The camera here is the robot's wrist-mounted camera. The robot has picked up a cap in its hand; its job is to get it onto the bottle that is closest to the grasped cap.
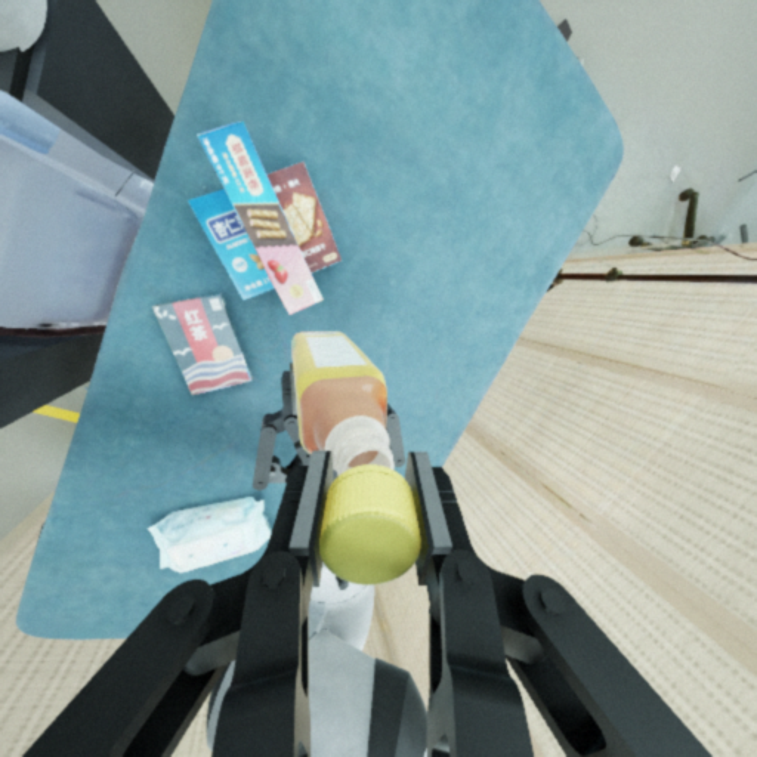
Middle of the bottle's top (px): (368, 471)
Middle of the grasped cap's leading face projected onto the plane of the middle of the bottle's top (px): (355, 461)
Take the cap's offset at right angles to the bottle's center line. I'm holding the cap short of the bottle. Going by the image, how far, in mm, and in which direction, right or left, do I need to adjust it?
3.6 mm, right
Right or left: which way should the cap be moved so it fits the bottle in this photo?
right
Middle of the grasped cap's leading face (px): (369, 498)
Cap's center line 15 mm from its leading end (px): (370, 533)
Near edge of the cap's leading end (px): (356, 464)
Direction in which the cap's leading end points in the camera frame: [-0.04, -0.33, 0.94]
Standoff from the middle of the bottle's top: 23.3 mm
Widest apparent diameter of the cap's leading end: 85 px
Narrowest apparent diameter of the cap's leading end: 68 px
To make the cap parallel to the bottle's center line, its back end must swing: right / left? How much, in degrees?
14° right
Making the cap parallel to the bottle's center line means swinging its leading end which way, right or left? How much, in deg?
14° left
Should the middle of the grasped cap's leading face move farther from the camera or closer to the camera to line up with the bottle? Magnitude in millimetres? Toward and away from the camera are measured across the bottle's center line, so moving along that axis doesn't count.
8.1 mm farther
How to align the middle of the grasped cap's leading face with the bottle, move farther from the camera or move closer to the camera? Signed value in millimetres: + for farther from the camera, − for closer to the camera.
8.1
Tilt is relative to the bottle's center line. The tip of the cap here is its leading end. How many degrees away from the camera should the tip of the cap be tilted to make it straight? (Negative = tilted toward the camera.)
-5°
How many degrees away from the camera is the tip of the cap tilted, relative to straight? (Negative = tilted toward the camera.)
5°
